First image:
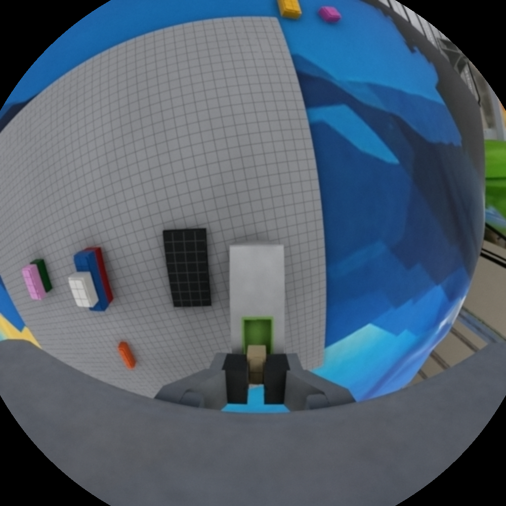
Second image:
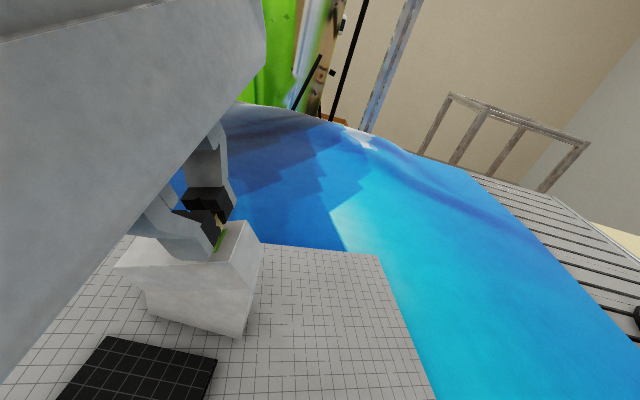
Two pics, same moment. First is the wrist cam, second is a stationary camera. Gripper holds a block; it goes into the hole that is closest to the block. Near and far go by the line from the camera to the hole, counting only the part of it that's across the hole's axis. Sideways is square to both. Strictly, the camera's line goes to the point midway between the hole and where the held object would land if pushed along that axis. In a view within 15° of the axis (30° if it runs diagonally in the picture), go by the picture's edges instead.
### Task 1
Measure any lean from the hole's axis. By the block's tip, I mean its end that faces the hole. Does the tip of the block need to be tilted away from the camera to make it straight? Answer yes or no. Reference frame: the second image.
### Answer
no

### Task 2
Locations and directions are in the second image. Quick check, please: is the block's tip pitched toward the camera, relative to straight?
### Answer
No

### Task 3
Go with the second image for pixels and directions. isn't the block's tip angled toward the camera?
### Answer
no

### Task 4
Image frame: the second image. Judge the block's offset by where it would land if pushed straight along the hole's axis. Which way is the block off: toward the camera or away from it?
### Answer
Toward the camera, 6.2 mm.

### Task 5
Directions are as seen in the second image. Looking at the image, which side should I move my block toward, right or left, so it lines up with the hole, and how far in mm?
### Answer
Left, 4.7 mm

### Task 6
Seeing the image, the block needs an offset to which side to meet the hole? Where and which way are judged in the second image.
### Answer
The left

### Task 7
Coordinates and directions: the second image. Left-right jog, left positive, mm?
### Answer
4.7 mm
